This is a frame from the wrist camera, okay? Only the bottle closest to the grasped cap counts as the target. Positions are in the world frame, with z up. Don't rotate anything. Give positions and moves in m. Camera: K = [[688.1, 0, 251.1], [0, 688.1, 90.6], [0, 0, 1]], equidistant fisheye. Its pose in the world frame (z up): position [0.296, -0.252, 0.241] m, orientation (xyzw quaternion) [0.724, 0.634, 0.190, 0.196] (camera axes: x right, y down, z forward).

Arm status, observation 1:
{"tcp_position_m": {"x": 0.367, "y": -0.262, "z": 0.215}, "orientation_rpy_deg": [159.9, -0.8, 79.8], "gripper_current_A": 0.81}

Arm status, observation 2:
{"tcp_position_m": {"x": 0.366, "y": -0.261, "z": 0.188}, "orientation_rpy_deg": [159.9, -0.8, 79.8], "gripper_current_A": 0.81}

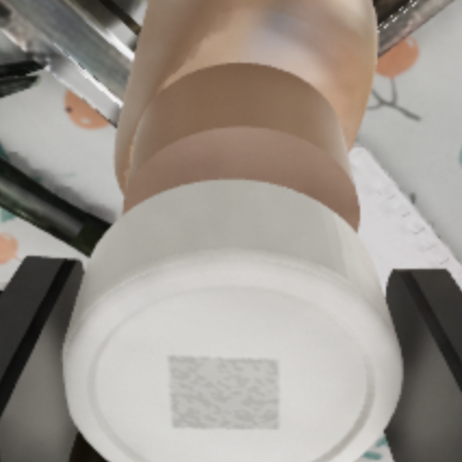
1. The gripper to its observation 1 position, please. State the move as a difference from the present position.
{"x": 0.001, "y": -0.001, "z": 0.027}
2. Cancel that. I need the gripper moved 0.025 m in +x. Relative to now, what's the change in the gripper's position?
{"x": 0.025, "y": 0.000, "z": 0.000}
